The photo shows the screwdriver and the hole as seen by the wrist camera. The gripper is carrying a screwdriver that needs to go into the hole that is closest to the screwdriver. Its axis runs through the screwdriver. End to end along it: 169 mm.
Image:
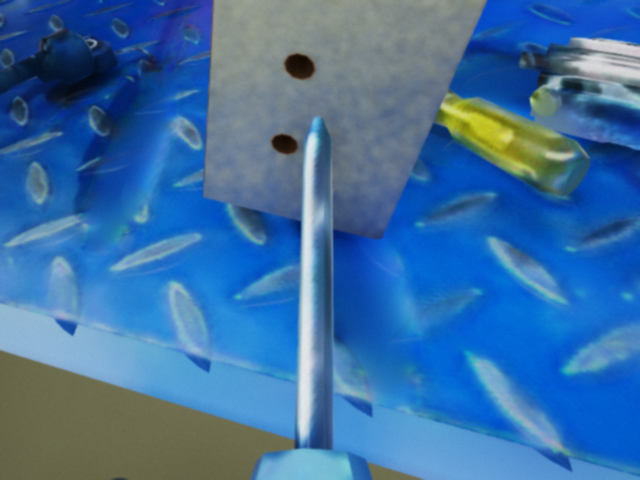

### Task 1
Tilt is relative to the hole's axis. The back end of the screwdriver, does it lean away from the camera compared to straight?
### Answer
Yes

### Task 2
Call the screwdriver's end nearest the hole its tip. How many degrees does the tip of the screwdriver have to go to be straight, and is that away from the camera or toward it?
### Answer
7°, away from the camera

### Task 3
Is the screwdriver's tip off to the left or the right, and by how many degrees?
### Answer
The left, 10°

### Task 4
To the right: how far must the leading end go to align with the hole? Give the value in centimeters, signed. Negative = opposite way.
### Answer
-0.74
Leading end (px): [318, 119]
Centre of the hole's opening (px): [299, 66]
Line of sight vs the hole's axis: 31°
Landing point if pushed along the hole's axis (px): [328, 76]
